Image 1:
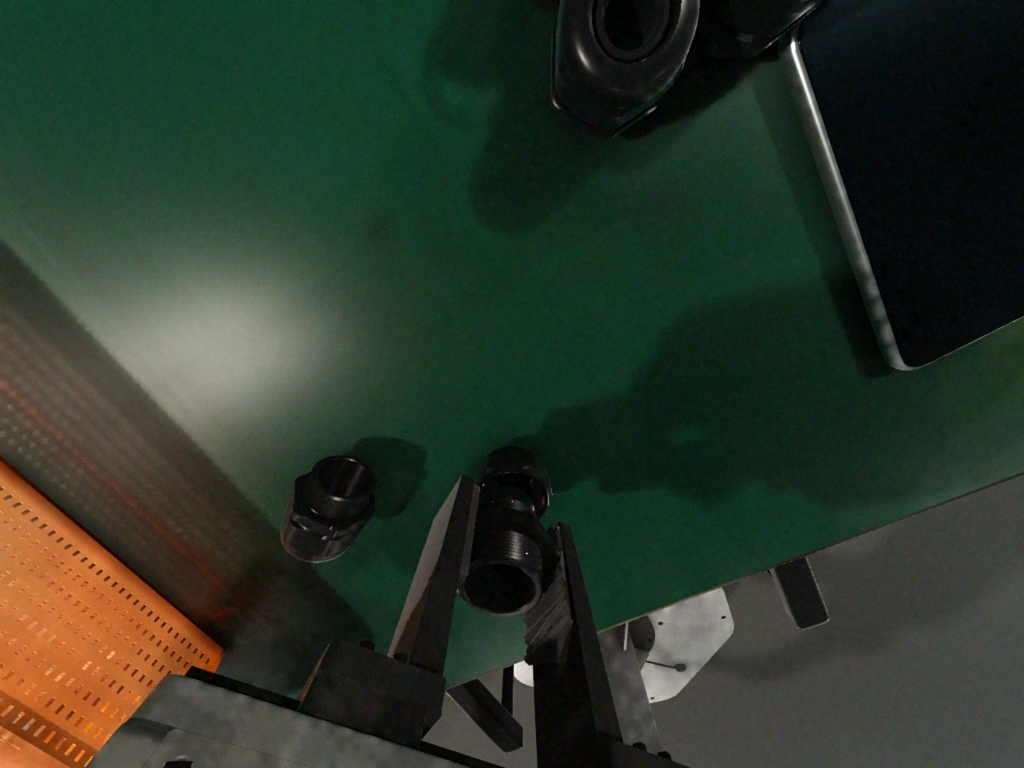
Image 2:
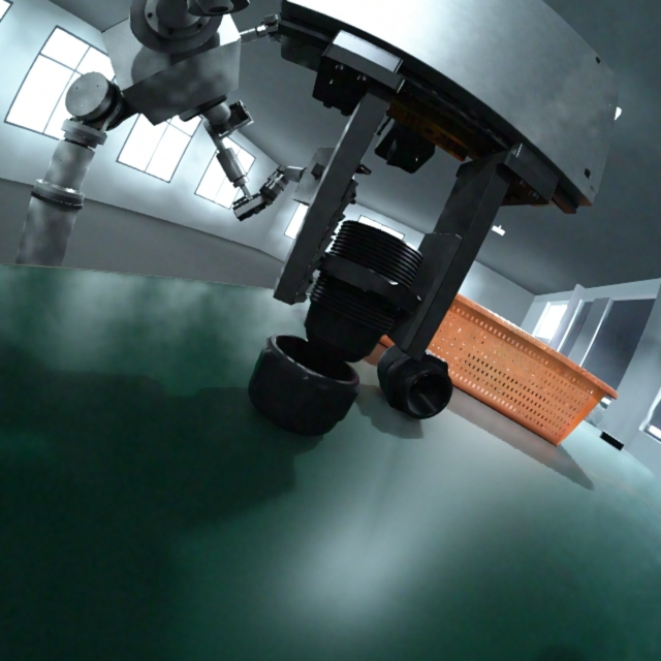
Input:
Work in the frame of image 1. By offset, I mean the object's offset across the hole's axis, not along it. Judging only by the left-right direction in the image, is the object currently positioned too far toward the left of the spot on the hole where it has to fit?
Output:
Yes
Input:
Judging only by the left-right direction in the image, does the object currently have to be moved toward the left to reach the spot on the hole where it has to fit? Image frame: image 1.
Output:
No
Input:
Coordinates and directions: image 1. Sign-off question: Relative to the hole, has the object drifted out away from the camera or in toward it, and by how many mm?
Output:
In toward the camera, 3.2 mm
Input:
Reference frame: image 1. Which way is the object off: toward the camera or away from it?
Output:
Toward the camera, 3.2 mm.
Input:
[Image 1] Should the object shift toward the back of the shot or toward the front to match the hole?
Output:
Toward the back
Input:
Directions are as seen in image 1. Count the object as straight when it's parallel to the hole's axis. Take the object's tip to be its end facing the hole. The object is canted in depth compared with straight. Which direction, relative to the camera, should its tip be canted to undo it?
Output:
Away from the camera
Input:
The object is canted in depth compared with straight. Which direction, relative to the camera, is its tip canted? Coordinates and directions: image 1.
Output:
Toward the camera
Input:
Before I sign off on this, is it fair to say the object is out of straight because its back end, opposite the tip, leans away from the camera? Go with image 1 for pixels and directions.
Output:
Yes
